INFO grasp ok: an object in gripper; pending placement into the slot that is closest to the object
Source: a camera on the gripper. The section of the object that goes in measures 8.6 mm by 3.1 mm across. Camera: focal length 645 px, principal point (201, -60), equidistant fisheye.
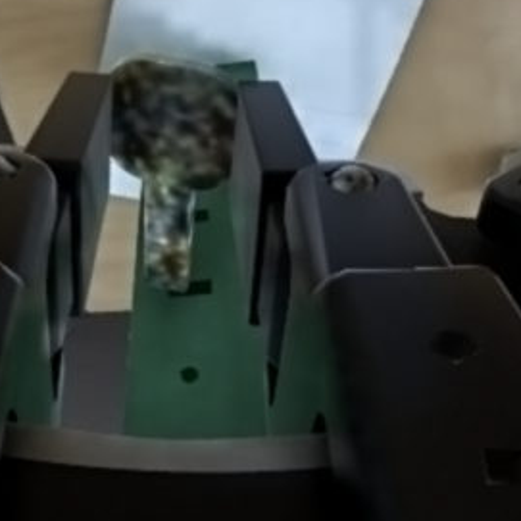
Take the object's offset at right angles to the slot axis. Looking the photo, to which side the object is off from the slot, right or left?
Left

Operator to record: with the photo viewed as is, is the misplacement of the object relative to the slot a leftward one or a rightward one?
Leftward

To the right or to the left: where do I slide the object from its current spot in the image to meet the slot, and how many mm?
To the right, 3.9 mm

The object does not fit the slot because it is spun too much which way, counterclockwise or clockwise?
clockwise

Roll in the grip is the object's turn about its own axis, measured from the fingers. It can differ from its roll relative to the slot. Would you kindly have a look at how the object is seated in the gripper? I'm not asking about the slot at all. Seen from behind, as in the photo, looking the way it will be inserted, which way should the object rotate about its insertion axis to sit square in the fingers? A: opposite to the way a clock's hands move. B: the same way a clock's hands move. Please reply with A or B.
A

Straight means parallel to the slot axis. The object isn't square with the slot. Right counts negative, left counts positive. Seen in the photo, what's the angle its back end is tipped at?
-10.8°

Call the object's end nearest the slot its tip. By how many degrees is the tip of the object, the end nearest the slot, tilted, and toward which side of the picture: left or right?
10.8° to the left

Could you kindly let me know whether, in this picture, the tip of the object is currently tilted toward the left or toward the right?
The tip is tilted toward the left.
